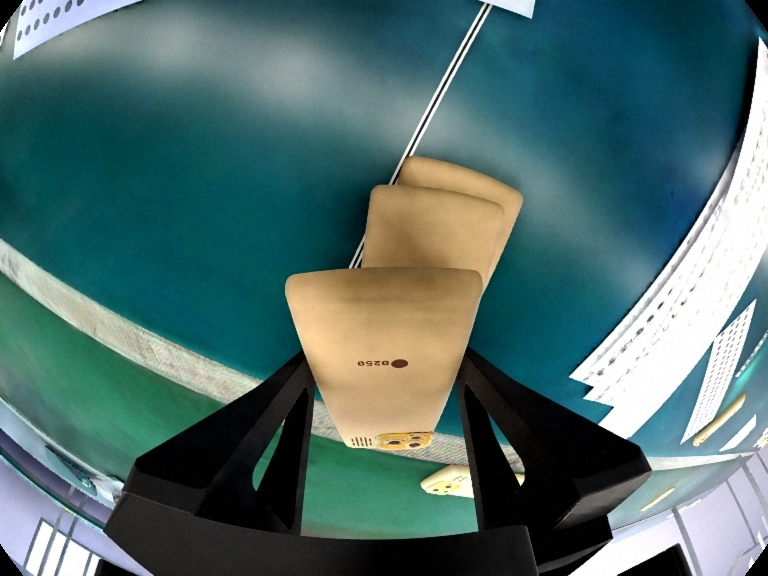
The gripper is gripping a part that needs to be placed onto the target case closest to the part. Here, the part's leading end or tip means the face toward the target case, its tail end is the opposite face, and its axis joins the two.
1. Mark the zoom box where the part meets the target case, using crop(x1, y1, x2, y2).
crop(220, 100, 690, 570)
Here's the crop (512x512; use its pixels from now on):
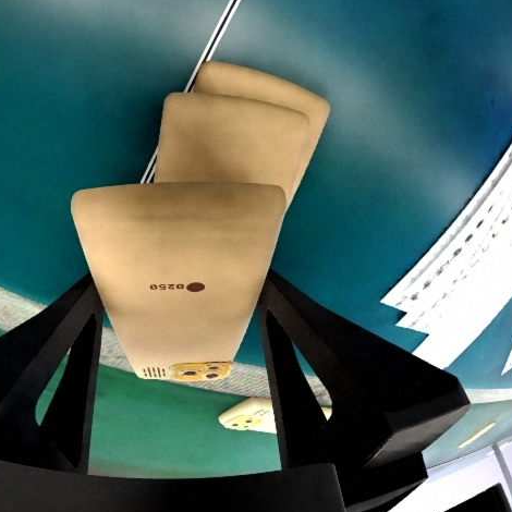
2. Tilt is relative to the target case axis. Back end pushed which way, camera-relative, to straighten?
Toward the camera.
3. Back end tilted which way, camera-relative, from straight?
Away from the camera.
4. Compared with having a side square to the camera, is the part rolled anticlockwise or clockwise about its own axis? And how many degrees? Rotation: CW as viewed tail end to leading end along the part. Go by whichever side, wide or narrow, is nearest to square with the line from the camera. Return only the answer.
0 degrees
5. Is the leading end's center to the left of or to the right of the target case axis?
left
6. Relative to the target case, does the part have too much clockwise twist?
No.
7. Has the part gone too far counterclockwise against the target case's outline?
Yes
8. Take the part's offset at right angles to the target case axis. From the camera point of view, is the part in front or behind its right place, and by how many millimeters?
Behind, 7 mm
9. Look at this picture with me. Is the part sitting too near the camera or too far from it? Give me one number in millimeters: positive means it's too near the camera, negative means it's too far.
-7 mm
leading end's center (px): [180, 314]
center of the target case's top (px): [212, 263]
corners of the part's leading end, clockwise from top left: [64, 186], [290, 179], [231, 364], [132, 367]
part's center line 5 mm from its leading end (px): [181, 325]
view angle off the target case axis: 41 degrees
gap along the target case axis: 21 mm
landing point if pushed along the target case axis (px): [179, 277]
